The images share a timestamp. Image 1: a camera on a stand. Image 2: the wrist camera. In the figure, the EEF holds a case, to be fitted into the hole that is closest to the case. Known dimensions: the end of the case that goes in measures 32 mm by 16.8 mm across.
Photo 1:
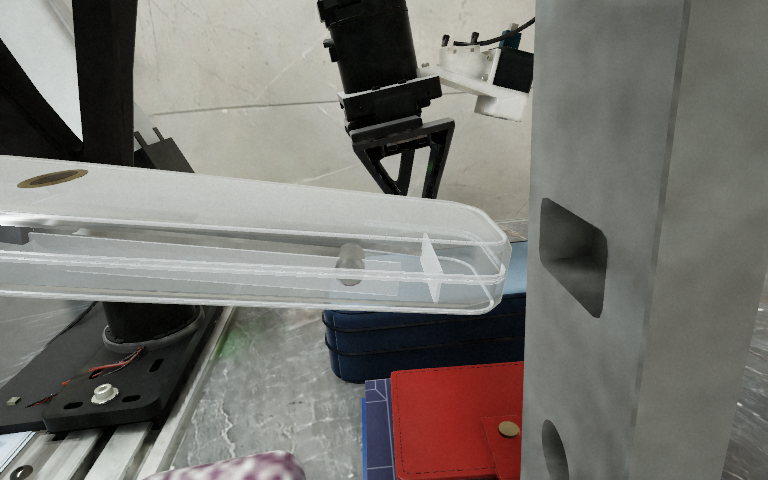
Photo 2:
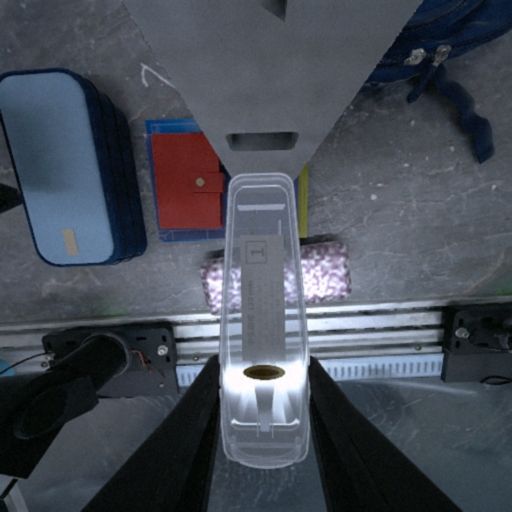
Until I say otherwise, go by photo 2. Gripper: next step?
Tilt the case's tail end 10° away from the camera, pivoting on its leading end. Move the case 0.7 mm right. Then push it straight in.
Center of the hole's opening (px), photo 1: (567, 250)
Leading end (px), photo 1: (493, 254)
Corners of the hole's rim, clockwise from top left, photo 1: (541, 193), (609, 235), (601, 324), (538, 261)
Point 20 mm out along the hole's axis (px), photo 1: (477, 258)
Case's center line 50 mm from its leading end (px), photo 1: (264, 235)
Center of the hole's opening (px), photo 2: (262, 142)
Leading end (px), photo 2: (260, 178)
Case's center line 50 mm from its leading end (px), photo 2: (262, 277)
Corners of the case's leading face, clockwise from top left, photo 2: (232, 171), (289, 169), (284, 183), (237, 185)
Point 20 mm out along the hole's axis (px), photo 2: (262, 186)
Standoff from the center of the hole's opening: 16.2 mm
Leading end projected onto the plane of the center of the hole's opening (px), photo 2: (260, 142)
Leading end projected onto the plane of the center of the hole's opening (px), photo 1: (565, 249)

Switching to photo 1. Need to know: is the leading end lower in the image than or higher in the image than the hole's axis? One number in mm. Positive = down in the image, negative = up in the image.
-0.4
